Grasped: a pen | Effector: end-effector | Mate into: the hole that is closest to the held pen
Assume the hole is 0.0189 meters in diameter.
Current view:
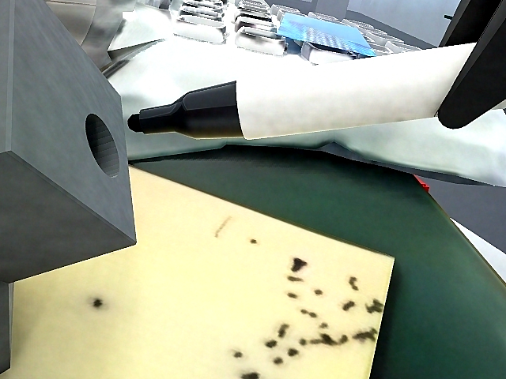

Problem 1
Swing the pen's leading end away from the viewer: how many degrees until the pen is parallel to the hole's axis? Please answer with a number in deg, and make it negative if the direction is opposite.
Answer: -3
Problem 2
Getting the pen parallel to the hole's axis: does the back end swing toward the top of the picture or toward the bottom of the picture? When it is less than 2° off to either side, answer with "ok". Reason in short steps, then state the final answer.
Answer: Leading end at (128, 124)
50 mm back along its center line: (306, 100)
If it were straight, that would be at (299, 66)
The difference has a component of 34.0 px toward the bottom of the picture
At about 3.78 px/mm, that's 34.0 / 3.78 = 9.0 mm
Its back end leans asin(9.0 / 50) = 10° that way, so its leading end points toward the top of the picture
So: Up
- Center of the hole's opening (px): (103, 145)
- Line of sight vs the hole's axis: 69°
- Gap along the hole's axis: 8.6 mm
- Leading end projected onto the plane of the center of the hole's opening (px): (99, 133)
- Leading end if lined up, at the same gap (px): (131, 136)
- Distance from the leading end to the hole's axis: 3.6 mm
